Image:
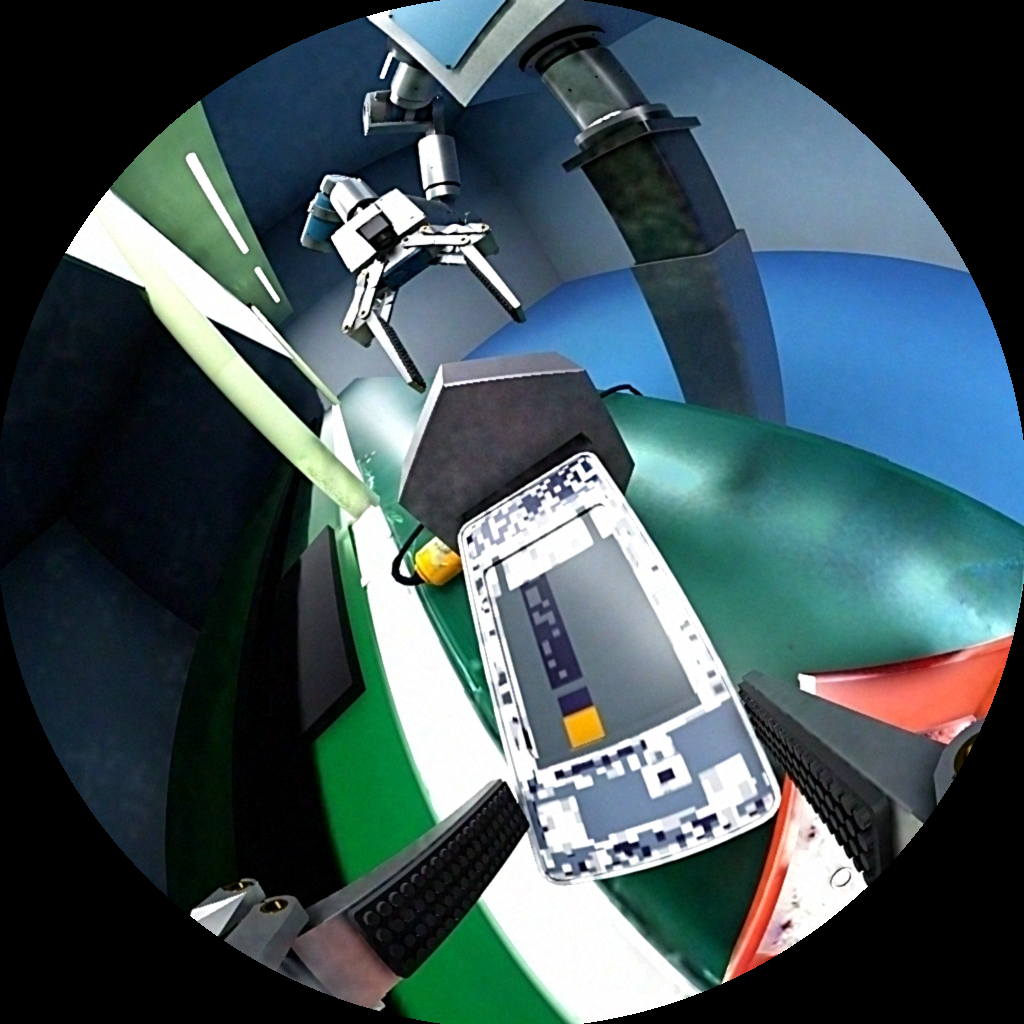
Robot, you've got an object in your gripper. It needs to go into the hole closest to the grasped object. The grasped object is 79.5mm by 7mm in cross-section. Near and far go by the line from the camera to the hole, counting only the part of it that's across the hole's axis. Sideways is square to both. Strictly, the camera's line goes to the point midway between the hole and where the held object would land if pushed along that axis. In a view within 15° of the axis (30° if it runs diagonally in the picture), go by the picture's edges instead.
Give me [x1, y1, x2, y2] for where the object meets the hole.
[210, 300, 830, 920]
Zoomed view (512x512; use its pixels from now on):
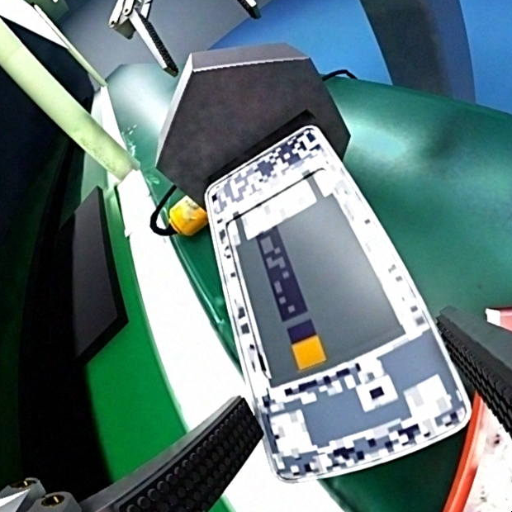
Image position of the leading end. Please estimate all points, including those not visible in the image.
(258, 159)
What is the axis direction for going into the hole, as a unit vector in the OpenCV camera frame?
[-0.20, -0.57, 0.79]
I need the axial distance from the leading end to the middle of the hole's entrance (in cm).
0.96 cm
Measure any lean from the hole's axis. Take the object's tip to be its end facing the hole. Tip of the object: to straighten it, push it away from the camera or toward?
Away
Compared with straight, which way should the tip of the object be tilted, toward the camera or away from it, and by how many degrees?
Away from the camera, 9°
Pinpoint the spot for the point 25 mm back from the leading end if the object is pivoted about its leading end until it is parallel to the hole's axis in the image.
(269, 184)
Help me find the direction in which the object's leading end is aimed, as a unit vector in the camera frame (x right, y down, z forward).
[-0.24, -0.69, 0.69]
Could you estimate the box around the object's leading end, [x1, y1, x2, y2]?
[207, 124, 311, 190]
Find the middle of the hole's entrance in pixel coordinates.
(258, 150)
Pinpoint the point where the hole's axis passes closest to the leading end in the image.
(262, 158)
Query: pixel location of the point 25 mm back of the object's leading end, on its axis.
(270, 189)
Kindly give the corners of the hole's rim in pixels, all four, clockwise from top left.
(202, 181), (309, 107), (316, 119), (211, 190)
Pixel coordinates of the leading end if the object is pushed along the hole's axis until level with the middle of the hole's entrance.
(255, 151)
